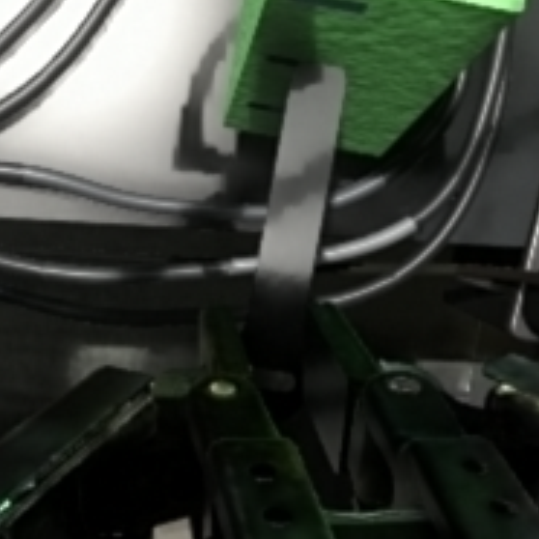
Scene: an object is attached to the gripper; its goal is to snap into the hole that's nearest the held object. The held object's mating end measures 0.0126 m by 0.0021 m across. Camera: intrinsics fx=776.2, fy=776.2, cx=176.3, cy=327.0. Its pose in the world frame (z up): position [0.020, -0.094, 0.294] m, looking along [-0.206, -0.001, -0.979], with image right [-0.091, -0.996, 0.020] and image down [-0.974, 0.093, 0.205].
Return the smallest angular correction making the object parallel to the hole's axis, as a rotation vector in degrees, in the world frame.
[3, 9, 0]
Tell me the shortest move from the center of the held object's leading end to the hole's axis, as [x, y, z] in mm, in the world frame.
[0.5, 5.1, -2.7]
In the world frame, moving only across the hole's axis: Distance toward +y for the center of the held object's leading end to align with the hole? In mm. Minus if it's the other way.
5.1
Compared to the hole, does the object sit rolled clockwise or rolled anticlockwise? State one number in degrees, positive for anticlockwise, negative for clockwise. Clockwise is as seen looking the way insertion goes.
5.6
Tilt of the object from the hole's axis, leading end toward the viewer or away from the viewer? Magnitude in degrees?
9.3° toward
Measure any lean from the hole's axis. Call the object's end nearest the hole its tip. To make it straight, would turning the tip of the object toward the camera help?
No
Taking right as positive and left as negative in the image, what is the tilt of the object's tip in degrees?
1.6°
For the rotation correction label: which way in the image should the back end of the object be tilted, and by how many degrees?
Right, 1.6°
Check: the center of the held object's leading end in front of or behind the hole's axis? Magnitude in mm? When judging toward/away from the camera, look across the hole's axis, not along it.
1.9 mm in front
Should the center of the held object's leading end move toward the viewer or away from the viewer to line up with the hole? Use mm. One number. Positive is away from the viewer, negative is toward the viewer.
1.9
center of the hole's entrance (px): (297, 63)
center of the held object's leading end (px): (322, 64)
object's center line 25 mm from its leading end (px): (301, 173)
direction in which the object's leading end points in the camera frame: [0.18, -0.98, -0.04]
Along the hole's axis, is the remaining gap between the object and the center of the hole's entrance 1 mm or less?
yes
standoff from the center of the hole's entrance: 0.4 mm
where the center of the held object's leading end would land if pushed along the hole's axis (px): (322, 62)
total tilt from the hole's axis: 9.4°
